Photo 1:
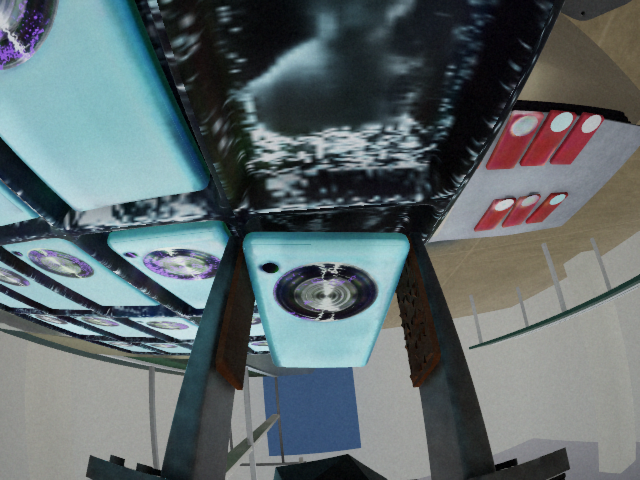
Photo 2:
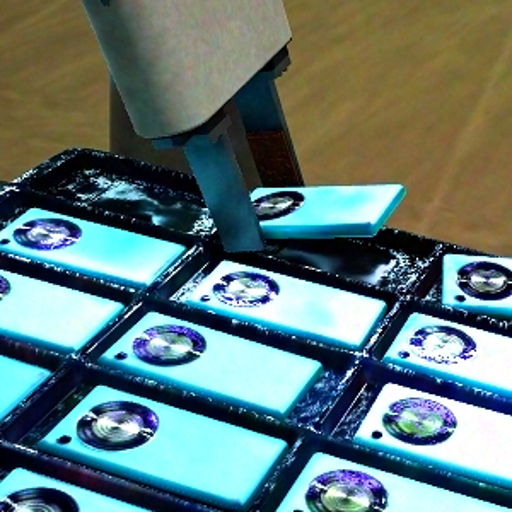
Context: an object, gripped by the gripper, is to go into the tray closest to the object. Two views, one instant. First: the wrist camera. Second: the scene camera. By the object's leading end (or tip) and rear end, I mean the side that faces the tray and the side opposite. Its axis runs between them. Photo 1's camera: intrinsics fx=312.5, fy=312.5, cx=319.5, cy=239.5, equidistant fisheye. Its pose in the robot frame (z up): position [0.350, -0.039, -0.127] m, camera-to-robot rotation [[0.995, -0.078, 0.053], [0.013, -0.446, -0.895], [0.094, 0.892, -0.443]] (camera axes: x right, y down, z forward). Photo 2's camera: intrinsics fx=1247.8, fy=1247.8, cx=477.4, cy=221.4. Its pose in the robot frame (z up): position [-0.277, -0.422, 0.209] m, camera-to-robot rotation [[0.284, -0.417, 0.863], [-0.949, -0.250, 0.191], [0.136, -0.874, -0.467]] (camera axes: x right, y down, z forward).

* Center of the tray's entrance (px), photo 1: (335, 277)
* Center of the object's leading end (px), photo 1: (322, 314)
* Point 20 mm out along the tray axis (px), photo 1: (340, 315)
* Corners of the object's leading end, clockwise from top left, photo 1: (243, 229), (409, 231), (366, 357), (273, 357)
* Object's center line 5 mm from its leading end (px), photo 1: (322, 323)
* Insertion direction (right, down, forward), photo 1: [-0.09, -0.89, 0.44]
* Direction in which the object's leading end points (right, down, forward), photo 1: [-0.01, -0.72, 0.70]
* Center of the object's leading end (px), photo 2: (313, 215)
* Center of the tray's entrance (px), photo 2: (327, 241)
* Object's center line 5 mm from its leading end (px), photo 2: (311, 208)
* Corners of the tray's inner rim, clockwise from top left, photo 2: (210, 239), (259, 194), (439, 243), (404, 293)
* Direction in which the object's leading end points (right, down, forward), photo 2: [0.19, 0.87, 0.46]
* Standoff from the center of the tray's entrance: 20.1 mm
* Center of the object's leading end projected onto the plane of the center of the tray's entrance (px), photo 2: (310, 244)
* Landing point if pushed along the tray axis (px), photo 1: (318, 273)

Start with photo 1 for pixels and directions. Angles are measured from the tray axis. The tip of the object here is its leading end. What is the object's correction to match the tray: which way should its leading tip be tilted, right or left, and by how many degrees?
Left, 3.5 degrees

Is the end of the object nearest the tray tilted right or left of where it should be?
right

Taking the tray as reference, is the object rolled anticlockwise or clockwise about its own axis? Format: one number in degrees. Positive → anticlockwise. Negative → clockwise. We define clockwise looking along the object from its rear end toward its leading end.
-1.4

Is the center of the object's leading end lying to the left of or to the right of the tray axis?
Left

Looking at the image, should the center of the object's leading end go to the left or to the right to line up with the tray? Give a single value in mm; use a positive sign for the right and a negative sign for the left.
+7.9

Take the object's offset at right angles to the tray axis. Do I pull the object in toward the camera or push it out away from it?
Push it out away from the camera, 8.2 mm.

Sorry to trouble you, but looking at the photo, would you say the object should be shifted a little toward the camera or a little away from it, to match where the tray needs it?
away

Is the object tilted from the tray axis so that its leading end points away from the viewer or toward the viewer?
Away

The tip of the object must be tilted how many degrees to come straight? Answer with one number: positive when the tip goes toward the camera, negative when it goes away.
+18.2°

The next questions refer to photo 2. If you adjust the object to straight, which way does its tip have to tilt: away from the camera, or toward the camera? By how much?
Away from the camera, 1.8 degrees

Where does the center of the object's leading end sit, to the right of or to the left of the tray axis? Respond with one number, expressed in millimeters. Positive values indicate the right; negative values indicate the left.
-10.2

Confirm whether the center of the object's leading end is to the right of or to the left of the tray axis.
Left
